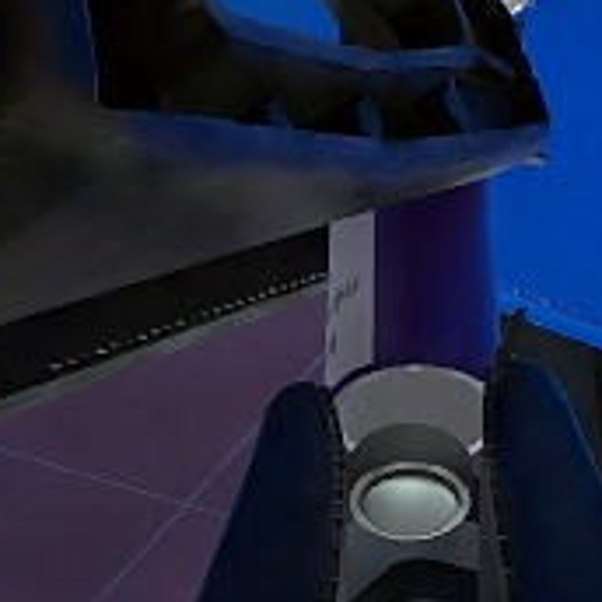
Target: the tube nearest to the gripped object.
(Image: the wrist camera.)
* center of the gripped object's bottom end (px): [409, 462]
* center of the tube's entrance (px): [415, 416]
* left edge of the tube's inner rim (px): [338, 416]
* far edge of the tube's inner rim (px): [415, 458]
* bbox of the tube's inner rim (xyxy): [340, 371, 491, 458]
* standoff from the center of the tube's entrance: 2.4 mm
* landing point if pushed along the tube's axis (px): [409, 429]

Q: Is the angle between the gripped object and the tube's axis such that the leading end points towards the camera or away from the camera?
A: away

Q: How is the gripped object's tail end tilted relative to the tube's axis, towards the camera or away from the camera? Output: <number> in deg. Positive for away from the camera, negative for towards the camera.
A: -6.3

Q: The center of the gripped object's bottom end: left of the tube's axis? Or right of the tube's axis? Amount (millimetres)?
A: 0.5 mm left

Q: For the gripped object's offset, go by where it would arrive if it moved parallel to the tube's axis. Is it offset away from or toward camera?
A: Away

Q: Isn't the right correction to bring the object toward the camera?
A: Yes
